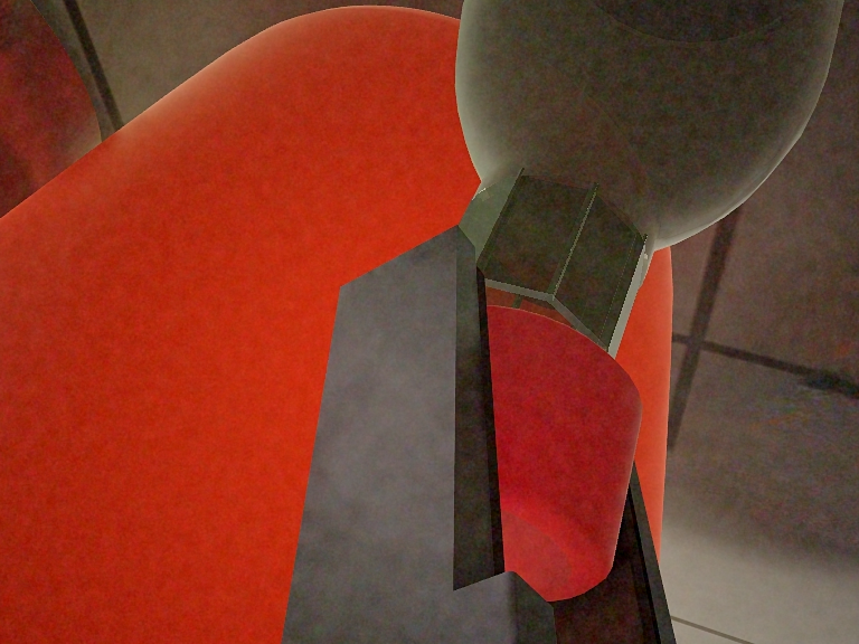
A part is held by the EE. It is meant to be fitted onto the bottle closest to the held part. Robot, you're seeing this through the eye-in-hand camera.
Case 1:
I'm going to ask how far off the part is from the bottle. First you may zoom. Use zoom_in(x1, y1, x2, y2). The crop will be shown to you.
zoom_in(340, 100, 780, 540)
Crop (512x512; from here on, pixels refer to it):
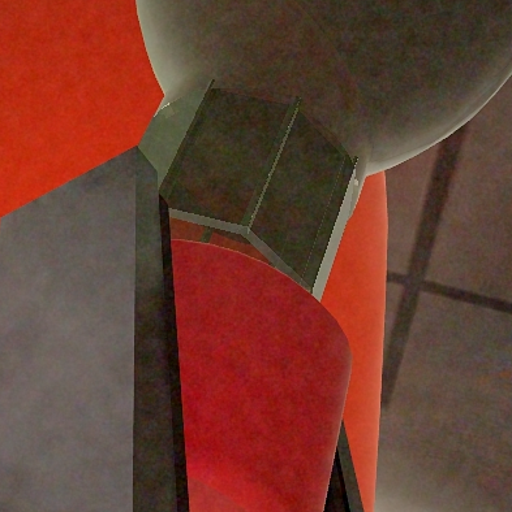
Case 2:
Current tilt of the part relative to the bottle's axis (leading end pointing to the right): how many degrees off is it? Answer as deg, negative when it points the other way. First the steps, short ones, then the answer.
Leading end at (205, 323)
10 mm back along its center line: (181, 402)
If it were straight, that would be at (174, 399)
The difference has a component of 7.9 px to the right
At about 9.99 px/mm, that's 7.9 / 9.99 = 0.8 mm
Its rear end leans asin(0.8 / 10) = 5° that way, so its leading end points to the left
So: -5
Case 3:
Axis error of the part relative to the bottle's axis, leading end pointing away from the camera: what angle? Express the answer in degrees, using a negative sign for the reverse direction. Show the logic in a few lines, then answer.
If it were straight, the part would be seen about 56° from end-on
It's seen about 57° from end-on
Its rear end leans 57 - 56 = 1° further from the camera, so its leading end points nearer to the camera
So: -1
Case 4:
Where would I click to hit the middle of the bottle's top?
(199, 289)
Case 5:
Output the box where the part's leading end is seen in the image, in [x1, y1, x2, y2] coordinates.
[68, 229, 349, 402]
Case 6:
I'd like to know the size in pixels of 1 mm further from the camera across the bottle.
5.3
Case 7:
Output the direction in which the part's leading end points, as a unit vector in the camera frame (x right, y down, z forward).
[0.29, -0.77, 0.57]
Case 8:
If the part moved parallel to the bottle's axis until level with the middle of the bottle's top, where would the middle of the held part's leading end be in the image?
(217, 294)
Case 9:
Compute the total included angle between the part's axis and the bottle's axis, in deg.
5
